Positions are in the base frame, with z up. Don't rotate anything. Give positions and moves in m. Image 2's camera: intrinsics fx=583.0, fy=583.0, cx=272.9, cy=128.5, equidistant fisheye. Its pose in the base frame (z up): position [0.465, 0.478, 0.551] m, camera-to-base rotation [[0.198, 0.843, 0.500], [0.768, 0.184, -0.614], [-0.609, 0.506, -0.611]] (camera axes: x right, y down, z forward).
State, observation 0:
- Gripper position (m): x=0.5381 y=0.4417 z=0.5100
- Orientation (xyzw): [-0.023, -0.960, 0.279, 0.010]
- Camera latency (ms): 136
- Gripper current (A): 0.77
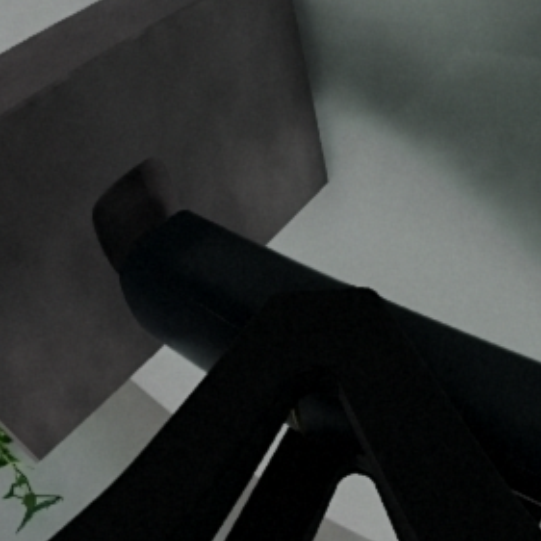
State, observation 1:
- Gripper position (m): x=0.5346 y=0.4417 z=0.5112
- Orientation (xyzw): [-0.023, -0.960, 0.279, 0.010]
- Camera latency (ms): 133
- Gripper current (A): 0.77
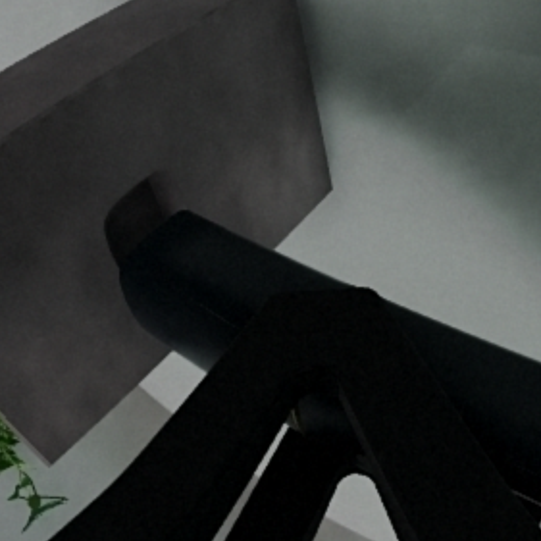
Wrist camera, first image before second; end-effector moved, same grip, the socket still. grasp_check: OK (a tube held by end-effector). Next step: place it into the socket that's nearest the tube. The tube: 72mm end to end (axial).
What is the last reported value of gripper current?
0.77 A

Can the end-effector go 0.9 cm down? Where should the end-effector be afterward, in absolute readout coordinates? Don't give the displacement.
x=0.5346 y=0.4417 z=0.5022

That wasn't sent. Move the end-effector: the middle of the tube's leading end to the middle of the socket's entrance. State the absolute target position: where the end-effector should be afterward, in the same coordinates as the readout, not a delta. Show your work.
Now at x=0.5346 y=0.4417 z=0.5112
Move by x=0.0006 y=-0.0131 z=-0.0074
x: 0.5346 + 0.0006 = 0.5352
y: 0.4417 - 0.0131 = 0.4286
z: 0.5112 - 0.0074 = 0.5038
So: x=0.5352 y=0.4286 z=0.5038
